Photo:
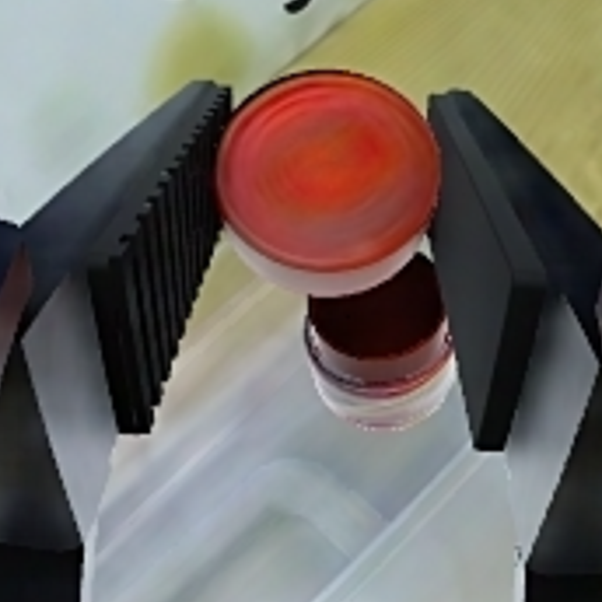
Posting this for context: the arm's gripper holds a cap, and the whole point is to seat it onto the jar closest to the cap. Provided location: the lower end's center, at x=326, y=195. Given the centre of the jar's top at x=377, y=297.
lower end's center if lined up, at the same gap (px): x=365, y=190
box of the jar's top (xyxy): [306, 241, 448, 361]
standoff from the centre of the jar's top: 31.1 mm
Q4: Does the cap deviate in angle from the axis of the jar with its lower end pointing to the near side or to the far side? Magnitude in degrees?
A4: far side, 17.7°
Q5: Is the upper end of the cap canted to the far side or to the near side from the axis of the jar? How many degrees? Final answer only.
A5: near side, 17.7°
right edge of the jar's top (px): x=448, y=287
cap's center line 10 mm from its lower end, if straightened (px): x=317, y=150
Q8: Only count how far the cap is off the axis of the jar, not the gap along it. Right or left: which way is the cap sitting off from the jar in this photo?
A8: left
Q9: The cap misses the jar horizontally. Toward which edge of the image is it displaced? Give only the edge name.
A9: left
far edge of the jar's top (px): x=368, y=241
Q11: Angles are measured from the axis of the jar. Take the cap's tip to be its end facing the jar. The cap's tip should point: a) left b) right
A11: b
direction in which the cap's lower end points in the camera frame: [0.02, 0.22, 0.97]
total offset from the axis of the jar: 6.3 mm
